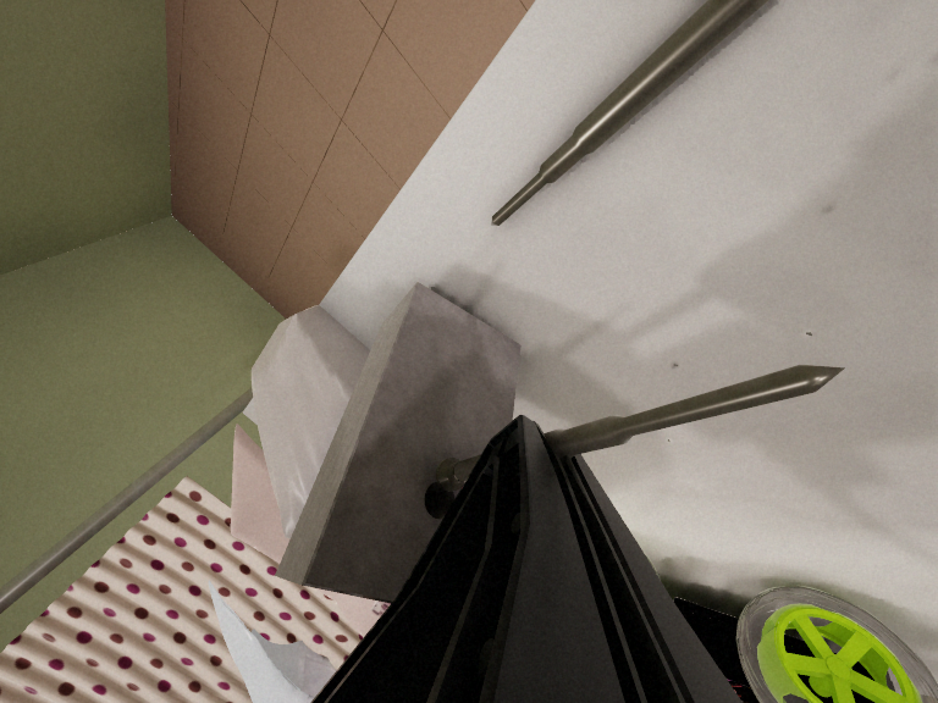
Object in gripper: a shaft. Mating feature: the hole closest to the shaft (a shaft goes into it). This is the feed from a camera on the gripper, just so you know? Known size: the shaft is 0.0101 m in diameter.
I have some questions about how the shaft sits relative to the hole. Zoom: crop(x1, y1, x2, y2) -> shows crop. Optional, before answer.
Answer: crop(370, 400, 520, 550)
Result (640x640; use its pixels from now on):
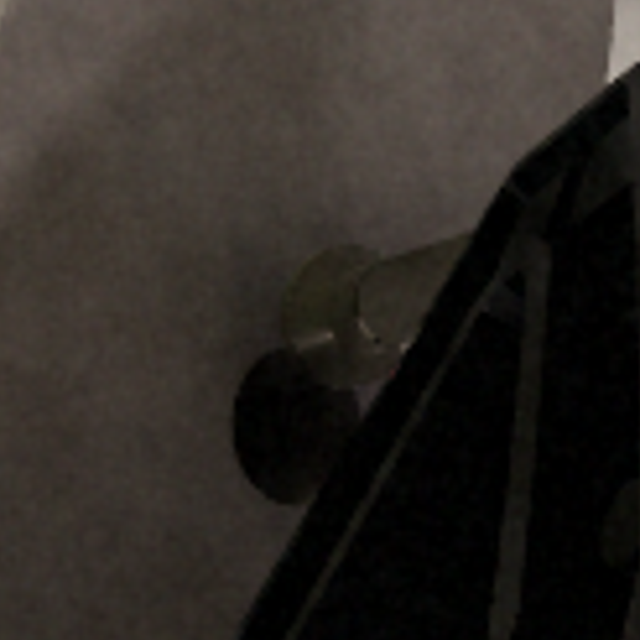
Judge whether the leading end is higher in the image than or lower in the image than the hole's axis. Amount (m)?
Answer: higher, 0.0068 m
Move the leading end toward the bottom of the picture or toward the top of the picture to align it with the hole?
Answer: down
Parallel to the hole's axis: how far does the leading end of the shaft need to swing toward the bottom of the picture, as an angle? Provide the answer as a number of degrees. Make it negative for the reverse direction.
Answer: 1
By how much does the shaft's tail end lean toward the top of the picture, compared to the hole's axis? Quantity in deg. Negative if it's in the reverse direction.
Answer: -1
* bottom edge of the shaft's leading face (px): (352, 387)
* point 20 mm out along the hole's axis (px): (448, 395)
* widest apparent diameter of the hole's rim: 162 px
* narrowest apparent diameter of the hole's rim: 130 px
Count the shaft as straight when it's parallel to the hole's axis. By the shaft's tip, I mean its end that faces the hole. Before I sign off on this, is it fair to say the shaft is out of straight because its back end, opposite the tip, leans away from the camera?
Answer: No
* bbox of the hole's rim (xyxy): [231, 345, 361, 507]
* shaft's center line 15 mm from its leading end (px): (421, 295)
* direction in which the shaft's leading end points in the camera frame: [-0.42, 0.39, 0.82]
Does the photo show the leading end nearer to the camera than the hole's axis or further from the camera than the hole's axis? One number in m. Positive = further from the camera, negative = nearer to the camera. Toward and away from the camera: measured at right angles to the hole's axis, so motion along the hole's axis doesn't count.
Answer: 0.0020
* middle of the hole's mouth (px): (298, 424)
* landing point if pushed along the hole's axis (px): (303, 327)
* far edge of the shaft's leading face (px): (398, 304)
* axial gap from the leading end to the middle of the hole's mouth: 0.0055 m
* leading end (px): (339, 317)
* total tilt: 10°
